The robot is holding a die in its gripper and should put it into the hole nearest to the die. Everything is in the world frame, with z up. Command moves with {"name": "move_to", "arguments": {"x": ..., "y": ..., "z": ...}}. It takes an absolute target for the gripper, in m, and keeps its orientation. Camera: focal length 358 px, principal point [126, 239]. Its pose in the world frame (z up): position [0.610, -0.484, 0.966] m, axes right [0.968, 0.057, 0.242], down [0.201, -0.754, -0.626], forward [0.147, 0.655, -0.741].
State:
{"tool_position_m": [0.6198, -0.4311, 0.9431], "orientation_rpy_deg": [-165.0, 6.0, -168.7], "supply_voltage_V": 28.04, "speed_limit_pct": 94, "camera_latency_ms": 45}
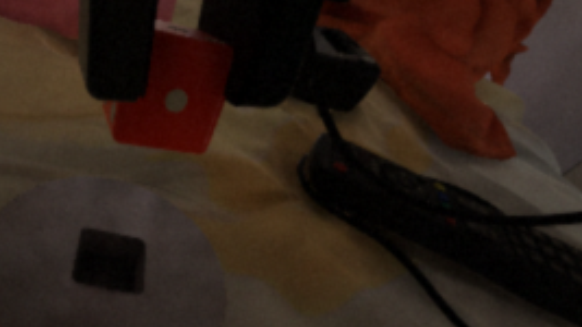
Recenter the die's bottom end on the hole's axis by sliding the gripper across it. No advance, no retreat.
{"name": "move_to", "arguments": {"x": 0.6206, "y": -0.4331, "z": 0.9431}}

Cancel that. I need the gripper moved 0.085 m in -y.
{"name": "move_to", "arguments": {"x": 0.6198, "y": -0.5161, "z": 0.9431}}
